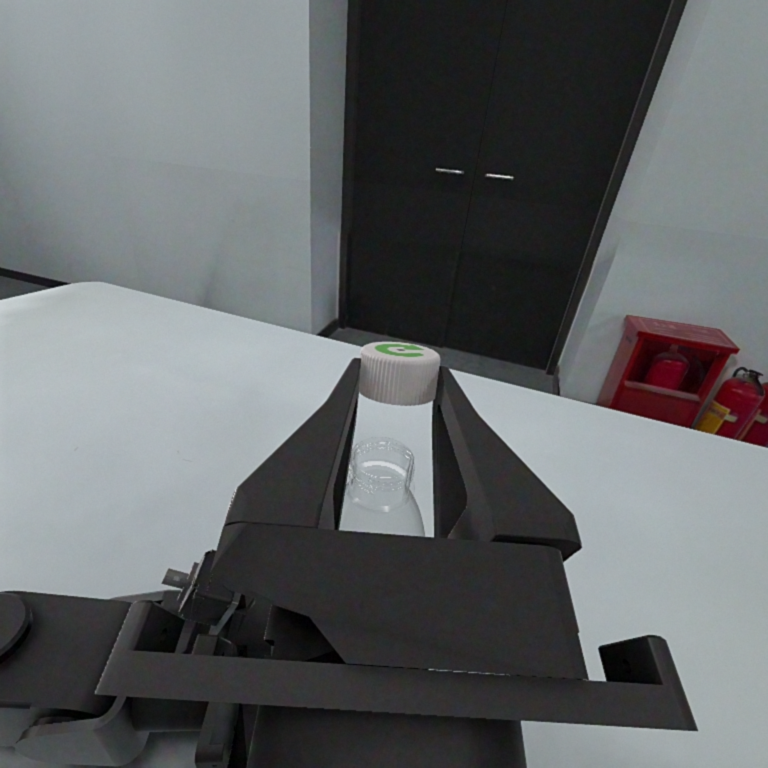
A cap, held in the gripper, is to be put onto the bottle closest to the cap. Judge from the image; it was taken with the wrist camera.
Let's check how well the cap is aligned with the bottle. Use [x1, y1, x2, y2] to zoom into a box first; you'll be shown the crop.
[280, 320, 510, 550]
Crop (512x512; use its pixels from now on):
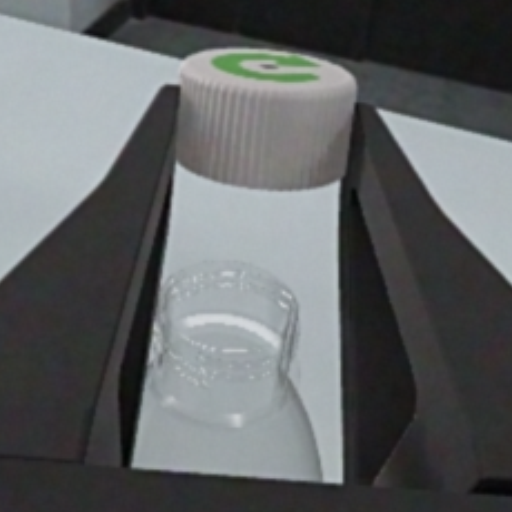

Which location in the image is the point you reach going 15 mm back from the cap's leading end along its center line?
(268, 77)

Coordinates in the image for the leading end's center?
(259, 158)

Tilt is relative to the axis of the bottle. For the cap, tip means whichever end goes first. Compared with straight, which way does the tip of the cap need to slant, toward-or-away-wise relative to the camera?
Away from the camera

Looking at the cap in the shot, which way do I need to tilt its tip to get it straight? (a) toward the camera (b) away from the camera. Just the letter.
b

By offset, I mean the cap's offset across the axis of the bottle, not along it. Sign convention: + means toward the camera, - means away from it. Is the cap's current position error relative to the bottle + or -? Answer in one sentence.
The error is -.

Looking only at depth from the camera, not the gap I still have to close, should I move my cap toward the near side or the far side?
Toward the near side.

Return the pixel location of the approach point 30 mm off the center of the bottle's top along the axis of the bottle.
(242, 173)

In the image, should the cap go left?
Yes

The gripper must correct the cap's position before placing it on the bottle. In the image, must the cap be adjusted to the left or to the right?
To the left

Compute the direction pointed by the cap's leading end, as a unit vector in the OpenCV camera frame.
[-0.09, 0.95, 0.31]

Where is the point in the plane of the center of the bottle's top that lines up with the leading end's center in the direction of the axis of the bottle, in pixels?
(242, 290)

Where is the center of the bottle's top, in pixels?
(228, 303)
